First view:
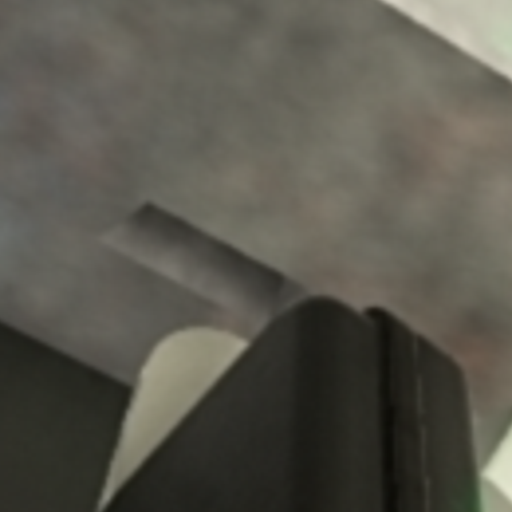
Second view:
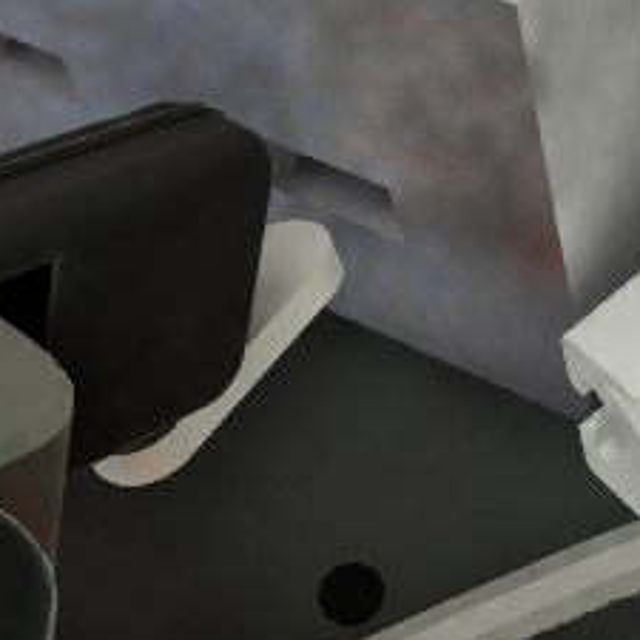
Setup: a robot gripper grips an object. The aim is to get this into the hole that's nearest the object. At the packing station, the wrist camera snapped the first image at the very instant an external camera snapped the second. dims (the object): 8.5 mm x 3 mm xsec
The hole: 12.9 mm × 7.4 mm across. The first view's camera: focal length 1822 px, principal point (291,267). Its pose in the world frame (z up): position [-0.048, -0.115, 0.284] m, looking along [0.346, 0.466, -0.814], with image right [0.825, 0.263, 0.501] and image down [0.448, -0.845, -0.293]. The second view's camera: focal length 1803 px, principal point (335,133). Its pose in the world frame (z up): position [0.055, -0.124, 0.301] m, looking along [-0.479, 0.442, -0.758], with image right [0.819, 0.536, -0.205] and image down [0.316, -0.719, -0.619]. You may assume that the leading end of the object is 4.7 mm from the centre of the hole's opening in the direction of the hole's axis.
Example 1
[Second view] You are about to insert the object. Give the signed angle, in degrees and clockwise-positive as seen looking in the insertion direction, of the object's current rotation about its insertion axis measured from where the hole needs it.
-15°
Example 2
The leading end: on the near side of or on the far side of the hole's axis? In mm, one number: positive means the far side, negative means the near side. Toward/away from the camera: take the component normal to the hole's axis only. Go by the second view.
-1.6
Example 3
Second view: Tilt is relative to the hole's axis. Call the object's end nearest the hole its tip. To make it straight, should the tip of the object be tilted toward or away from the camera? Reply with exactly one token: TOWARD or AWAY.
TOWARD
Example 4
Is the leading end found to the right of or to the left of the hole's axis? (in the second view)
Right
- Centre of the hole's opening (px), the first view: (211,268)
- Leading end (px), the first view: (222,346)
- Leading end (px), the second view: (315,236)
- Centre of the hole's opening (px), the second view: (329,188)
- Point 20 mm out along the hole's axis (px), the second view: (186,384)
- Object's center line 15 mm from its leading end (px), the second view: (196,366)
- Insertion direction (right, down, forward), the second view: [0.54, -0.72, 0.44]
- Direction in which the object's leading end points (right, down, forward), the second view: [0.58, -0.60, 0.55]
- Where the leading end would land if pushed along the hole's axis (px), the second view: (348,191)
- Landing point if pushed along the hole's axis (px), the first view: (243,279)
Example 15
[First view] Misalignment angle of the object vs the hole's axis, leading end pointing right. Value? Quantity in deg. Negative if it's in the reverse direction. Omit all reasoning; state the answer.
-2
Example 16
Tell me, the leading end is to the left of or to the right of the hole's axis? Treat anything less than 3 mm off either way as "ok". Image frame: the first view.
ok
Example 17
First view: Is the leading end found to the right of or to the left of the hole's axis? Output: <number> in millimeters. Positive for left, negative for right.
-2.1
